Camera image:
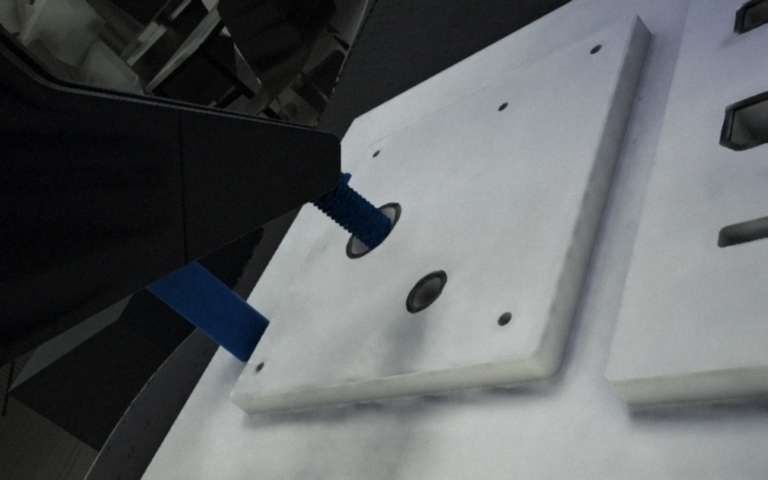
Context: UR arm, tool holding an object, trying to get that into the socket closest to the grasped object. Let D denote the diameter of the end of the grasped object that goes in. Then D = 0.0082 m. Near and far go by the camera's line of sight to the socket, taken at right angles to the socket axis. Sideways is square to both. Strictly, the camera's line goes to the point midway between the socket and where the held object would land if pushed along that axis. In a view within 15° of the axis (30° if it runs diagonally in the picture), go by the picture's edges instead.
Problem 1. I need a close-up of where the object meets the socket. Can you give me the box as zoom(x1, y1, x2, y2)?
zoom(300, 160, 480, 340)
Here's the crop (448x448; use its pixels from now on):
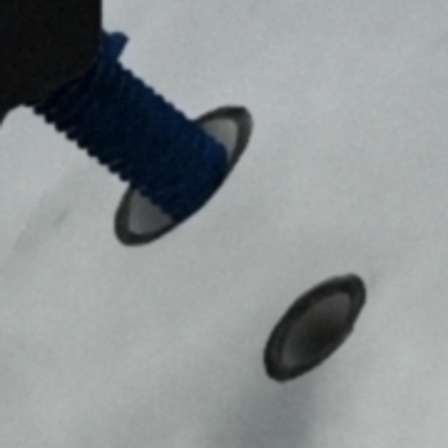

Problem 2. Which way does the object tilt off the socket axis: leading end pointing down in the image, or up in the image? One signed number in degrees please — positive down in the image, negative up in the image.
-5
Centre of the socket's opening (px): (313, 326)
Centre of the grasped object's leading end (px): (199, 183)
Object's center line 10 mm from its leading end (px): (118, 120)
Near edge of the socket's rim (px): (330, 342)
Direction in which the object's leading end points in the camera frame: [0.72, 0.56, 0.41]

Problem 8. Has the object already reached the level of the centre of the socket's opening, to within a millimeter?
No
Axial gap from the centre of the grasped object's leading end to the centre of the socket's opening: 18.7 mm
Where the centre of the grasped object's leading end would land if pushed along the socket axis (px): (329, 309)
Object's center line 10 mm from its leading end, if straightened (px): (125, 112)
